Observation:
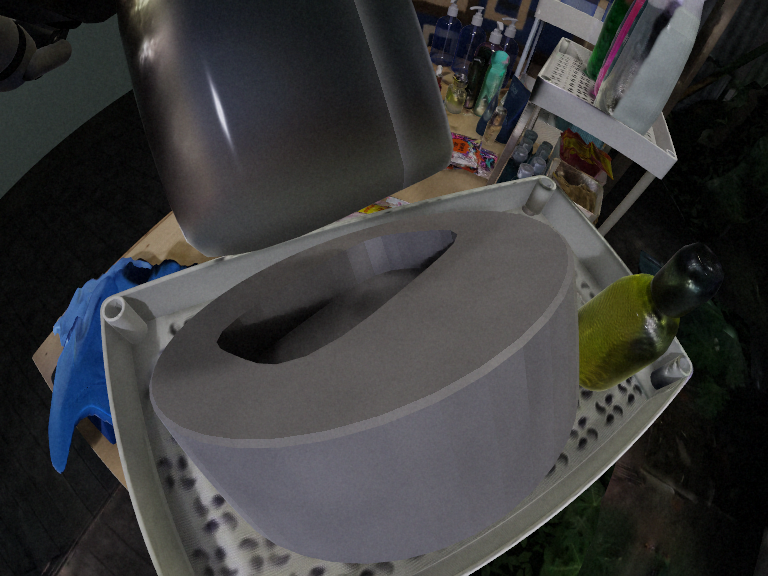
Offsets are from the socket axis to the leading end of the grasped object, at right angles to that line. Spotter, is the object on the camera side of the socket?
Yes

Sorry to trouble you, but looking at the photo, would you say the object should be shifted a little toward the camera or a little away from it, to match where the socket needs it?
away

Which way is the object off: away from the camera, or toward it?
toward

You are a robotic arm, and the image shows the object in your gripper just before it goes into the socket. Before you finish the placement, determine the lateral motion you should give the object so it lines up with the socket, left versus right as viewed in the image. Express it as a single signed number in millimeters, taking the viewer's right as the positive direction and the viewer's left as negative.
-4.4 mm

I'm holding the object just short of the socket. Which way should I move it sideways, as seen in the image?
Left.

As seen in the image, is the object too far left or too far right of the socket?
Too far right
